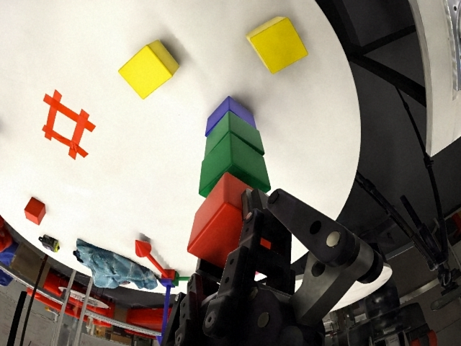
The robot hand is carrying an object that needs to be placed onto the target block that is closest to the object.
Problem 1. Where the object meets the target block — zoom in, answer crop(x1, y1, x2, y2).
crop(110, 120, 300, 310)
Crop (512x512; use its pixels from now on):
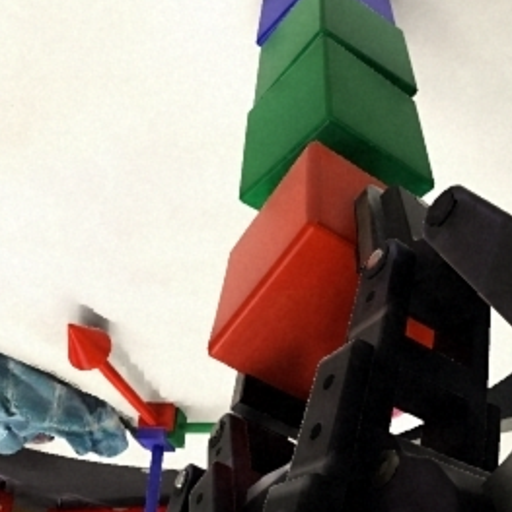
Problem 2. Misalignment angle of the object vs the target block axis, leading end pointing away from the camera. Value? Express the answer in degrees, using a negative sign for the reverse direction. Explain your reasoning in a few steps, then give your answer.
If it were straight, the object would be seen about 50° from end-on
It's seen about 31° from end-on
Its tail end leans 50 - 31 = 19° closer to the camera, so its leading end points farther from the camera
=> 19
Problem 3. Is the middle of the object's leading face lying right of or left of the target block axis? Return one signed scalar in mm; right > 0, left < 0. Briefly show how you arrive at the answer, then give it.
Leading end at [333, 237], target block at [336, 195]
Gap along the axis ≈ 18.7 mm
Pushed straight on, it lands at [331, 195]
Its miss has a component of 5.9 px left
Scale that way ≈ 2.93 px/mm
Offset = 5.9 / 2.93 = 2.0 mm
=> -2.0
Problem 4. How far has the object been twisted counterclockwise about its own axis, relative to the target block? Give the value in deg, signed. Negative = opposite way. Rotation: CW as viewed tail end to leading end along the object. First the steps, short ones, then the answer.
Across its leading end, its midline runs from [267, 198] to [394, 273]
Matched to the target block, that would run from [272, 192] to [389, 278]
So it's rolled about 6° counterclockwise
=> 6
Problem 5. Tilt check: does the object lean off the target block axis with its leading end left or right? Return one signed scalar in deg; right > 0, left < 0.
0
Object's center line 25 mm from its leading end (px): [334, 282]
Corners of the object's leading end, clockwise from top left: [312, 136], [441, 219], [350, 321], [227, 253]
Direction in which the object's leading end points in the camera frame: [-0.01, -0.37, 0.93]
